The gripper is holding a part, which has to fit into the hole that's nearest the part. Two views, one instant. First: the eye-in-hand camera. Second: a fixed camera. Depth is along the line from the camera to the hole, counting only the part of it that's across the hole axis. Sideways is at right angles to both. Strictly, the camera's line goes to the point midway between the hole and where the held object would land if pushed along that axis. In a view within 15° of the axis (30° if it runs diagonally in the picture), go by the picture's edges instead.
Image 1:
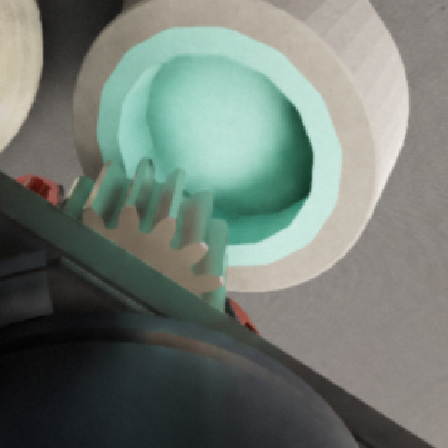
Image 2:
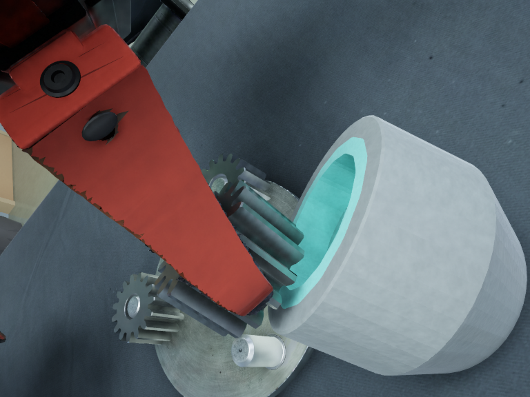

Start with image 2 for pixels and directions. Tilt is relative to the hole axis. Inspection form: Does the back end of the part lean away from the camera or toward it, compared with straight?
The back end leans 15.6° toward the camera.
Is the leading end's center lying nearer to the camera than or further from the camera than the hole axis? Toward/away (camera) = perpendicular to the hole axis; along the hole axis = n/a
Further
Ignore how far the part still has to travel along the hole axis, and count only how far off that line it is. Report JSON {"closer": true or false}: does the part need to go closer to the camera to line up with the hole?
{"closer": true}
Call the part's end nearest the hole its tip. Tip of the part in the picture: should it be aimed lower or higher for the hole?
higher
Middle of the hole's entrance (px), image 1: (210, 154)
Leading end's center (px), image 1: (140, 238)
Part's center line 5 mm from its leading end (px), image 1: (137, 248)
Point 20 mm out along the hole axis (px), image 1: (173, 193)
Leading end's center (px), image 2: (258, 277)
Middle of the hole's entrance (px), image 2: (316, 220)
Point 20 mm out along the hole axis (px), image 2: (261, 195)
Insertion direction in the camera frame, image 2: [0.90, 0.41, 0.13]
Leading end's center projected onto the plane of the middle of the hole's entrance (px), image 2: (284, 288)
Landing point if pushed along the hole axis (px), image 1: (158, 219)
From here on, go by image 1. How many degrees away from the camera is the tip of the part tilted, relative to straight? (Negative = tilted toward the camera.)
15.5°
